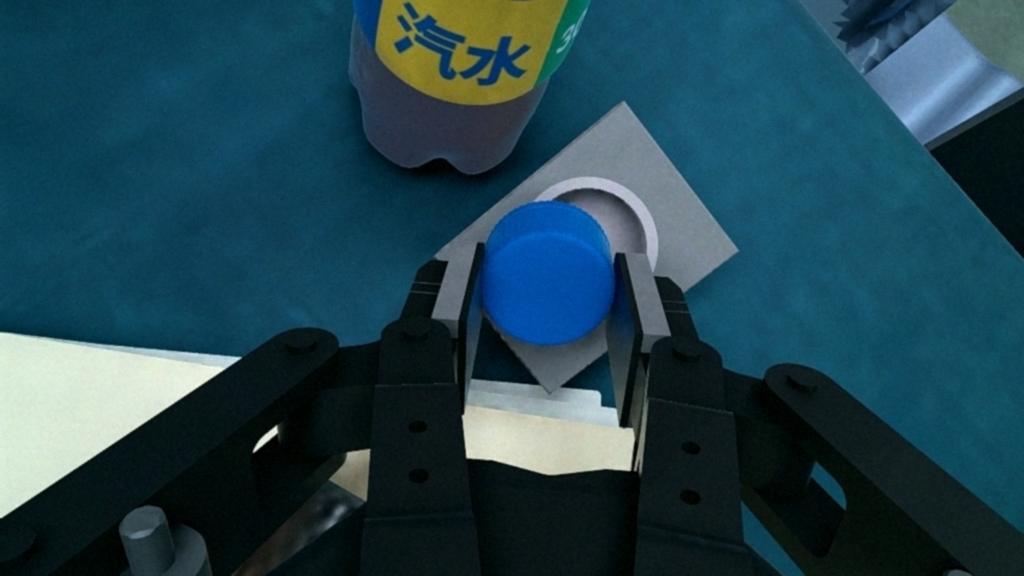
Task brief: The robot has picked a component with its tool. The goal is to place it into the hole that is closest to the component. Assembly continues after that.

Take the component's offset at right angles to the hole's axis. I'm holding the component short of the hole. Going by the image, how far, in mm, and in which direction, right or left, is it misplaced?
10 mm, left
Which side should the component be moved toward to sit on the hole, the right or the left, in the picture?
right
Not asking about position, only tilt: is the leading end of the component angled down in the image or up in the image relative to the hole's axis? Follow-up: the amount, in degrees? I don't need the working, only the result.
Up, 19.0°
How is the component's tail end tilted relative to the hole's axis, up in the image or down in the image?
Down
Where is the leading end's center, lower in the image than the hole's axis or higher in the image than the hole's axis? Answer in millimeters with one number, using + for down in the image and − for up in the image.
0
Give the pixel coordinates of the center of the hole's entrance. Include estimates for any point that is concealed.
[586, 248]
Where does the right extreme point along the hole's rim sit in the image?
[647, 249]
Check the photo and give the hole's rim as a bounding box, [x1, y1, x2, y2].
[526, 188, 646, 307]
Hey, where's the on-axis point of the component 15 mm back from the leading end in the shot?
[547, 289]
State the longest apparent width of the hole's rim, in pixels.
121 px
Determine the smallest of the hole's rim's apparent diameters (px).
118 px
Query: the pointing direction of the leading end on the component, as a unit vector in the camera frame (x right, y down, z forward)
[0.04, -0.50, 0.87]
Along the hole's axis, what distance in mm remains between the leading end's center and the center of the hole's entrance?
Unclear from nearly end-on: about 2 to 22 mm. A look from the side would settle it.
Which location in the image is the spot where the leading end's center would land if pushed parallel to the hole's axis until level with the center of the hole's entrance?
[546, 250]
